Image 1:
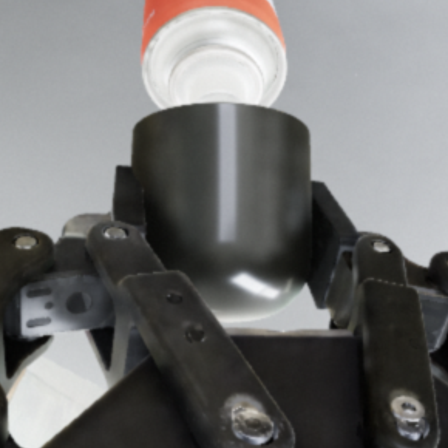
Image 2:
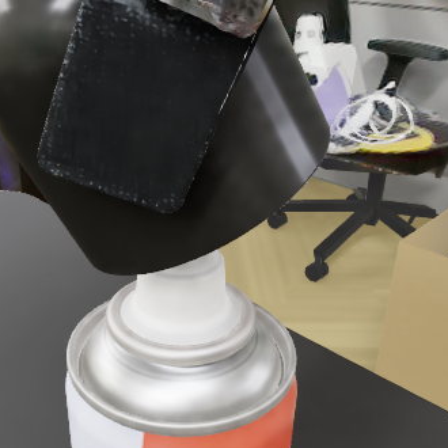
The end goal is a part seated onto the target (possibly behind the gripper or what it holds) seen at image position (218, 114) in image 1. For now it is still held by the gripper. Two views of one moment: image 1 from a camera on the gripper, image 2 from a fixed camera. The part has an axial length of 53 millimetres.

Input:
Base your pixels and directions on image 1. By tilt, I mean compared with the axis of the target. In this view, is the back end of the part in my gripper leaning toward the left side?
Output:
Yes
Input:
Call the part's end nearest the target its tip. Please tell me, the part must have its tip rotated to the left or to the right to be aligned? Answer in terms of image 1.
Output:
To the left.
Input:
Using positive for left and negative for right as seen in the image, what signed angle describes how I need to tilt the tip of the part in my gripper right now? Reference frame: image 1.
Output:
4.6°
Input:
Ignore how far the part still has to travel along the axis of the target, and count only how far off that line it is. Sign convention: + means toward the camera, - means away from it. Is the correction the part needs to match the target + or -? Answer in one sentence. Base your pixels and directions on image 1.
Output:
The correction is -.
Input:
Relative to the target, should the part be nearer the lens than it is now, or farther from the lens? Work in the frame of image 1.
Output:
Farther
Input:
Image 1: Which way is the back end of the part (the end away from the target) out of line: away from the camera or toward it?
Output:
Away from the camera
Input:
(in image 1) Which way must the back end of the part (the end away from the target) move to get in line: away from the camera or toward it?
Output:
Toward it
